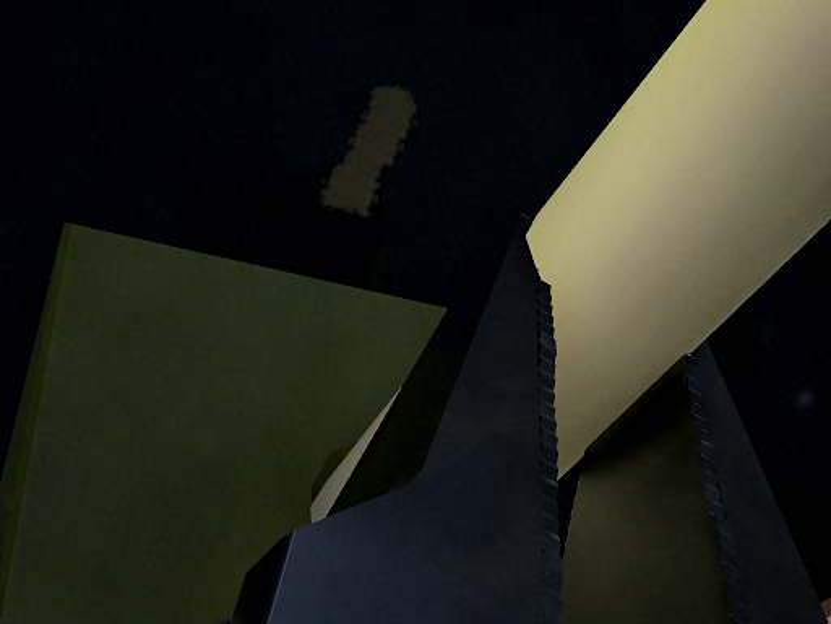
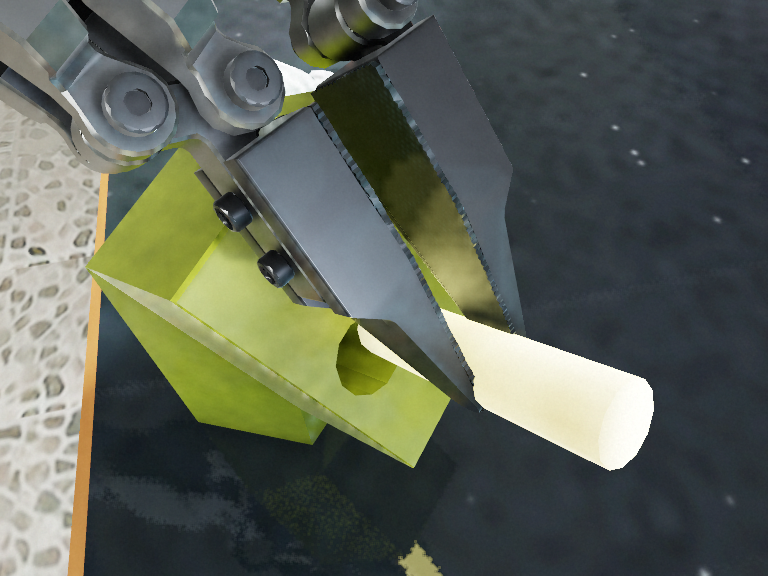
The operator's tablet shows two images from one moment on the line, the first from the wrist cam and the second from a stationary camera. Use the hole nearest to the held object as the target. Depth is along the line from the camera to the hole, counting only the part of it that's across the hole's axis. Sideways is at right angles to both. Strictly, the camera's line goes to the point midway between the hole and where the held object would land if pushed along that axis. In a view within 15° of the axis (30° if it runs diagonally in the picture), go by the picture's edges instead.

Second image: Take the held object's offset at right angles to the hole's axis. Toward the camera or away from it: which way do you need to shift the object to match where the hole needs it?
Away

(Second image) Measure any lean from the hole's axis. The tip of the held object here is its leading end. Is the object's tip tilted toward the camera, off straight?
No.

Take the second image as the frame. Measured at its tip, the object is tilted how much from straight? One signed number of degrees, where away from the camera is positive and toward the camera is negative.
+2°

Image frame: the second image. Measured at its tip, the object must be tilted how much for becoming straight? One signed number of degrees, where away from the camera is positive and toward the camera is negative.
-2°

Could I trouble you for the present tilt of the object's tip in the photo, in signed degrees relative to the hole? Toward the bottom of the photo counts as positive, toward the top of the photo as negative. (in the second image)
-5°

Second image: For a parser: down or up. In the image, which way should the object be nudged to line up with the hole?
down

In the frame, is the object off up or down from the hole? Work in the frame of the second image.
up

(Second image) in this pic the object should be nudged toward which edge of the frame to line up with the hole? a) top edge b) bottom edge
b
